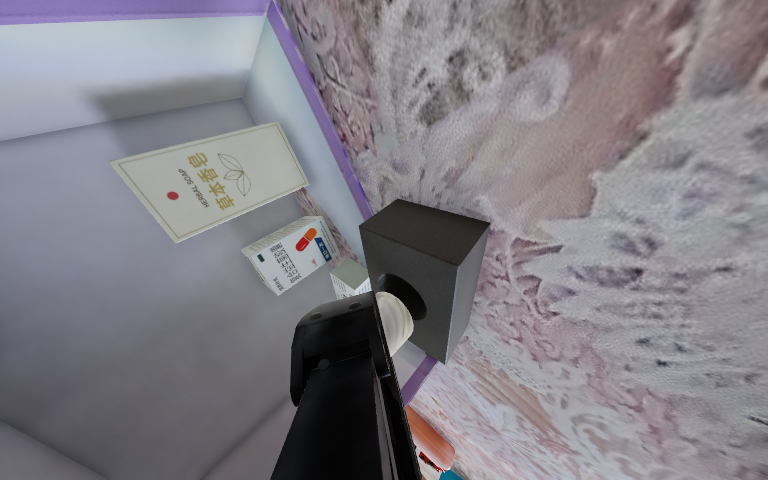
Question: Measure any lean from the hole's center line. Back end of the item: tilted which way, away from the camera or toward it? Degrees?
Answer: Toward the camera, 5°
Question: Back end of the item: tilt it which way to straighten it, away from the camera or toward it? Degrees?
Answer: Away from the camera, 5°
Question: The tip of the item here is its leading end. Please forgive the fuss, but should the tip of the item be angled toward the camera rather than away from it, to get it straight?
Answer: Yes
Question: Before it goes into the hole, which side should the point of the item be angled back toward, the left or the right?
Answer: It should be angled back toward the left.
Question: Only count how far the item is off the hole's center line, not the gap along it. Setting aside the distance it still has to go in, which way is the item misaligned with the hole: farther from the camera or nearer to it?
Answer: Farther
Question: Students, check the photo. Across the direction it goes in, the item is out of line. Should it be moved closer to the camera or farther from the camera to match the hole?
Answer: Closer
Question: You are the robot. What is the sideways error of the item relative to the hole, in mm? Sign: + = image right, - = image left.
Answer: +3 mm
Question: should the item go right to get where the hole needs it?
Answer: no
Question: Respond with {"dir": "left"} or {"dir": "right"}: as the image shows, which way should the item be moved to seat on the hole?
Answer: {"dir": "left"}
